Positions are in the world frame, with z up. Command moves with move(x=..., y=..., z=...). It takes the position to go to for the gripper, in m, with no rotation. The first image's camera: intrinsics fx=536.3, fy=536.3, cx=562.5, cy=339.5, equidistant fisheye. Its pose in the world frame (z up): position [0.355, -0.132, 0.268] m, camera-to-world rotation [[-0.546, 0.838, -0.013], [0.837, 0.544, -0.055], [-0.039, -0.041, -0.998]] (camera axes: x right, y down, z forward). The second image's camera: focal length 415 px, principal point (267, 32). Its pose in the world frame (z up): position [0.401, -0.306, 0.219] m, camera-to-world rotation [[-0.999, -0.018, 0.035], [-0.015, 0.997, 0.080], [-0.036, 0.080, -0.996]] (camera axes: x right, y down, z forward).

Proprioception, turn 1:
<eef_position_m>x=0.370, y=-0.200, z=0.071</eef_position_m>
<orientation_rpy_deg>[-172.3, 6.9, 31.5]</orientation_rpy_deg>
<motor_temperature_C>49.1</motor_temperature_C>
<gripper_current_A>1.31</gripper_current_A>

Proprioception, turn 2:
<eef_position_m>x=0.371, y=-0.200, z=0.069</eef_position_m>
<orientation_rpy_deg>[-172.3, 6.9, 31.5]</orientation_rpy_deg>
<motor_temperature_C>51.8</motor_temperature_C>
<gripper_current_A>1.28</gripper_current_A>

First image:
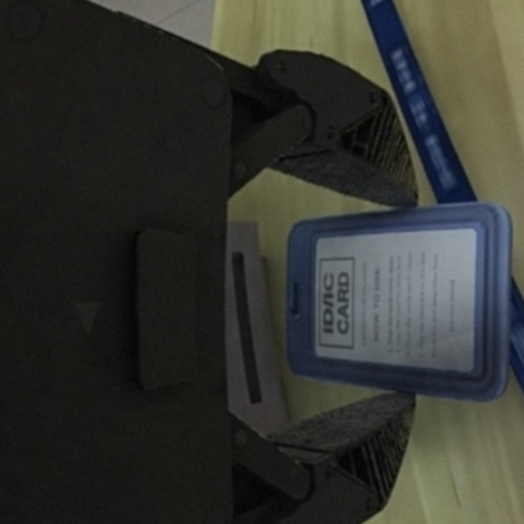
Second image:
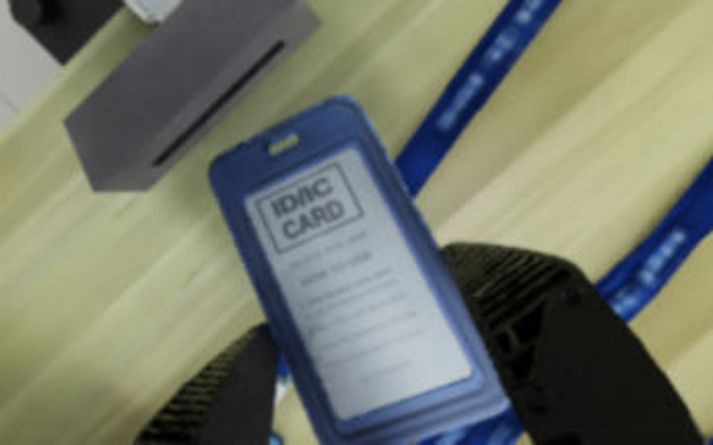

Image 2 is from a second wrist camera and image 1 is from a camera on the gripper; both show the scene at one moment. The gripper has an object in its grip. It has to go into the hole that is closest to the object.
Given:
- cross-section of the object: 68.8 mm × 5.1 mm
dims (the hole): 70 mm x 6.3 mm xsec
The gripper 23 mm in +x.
move(x=0.394, y=-0.200, z=0.069)

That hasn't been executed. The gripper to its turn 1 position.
move(x=0.370, y=-0.200, z=0.071)
